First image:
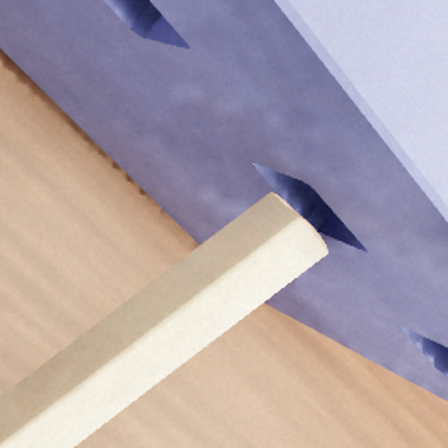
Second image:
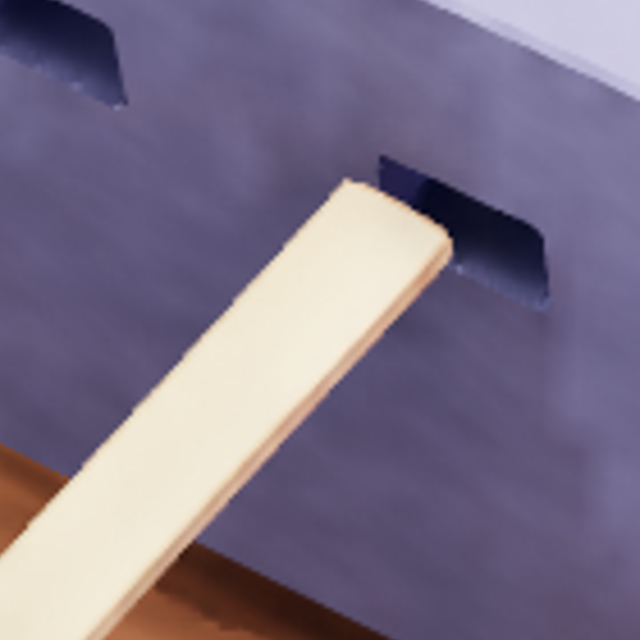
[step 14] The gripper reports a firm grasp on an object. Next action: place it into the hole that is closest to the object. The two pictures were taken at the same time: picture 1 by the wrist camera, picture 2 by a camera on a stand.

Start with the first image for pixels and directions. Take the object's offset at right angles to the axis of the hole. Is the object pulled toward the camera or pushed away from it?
pulled
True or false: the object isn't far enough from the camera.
True
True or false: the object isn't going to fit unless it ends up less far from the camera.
False
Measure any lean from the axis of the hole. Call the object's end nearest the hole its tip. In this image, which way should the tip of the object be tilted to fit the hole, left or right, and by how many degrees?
Left, 13 degrees
